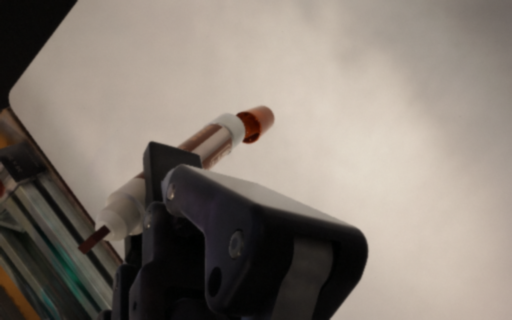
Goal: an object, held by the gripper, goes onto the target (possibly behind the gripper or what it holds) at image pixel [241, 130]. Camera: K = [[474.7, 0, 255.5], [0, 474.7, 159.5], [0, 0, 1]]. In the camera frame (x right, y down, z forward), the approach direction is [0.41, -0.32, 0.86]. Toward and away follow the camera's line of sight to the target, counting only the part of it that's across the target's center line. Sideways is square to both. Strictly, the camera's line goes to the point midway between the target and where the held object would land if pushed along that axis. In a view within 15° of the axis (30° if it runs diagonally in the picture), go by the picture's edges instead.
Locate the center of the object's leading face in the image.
[229, 129]

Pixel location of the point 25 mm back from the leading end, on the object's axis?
[208, 146]

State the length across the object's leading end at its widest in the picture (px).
35

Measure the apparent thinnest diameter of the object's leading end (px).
30

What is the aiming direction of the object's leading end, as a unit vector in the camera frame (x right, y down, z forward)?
[0.34, -0.37, 0.87]

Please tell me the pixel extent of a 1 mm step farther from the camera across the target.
1.6

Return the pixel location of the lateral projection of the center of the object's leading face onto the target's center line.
[233, 135]

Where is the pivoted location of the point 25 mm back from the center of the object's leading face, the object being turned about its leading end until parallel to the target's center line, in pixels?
[204, 143]

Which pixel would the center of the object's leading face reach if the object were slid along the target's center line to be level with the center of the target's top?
[238, 124]

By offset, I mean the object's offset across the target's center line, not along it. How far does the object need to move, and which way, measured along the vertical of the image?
3.7 mm toward the bottom

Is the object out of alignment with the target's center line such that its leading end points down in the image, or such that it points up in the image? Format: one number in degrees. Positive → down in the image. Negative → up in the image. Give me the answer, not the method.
-4.7

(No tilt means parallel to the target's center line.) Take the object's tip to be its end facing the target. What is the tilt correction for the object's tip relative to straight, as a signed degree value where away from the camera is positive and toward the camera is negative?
-2.3°

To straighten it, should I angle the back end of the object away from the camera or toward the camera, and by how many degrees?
Away from the camera, 2.3 degrees

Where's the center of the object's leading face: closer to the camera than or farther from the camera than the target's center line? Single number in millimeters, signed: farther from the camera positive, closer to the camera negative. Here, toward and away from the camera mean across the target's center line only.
0.1
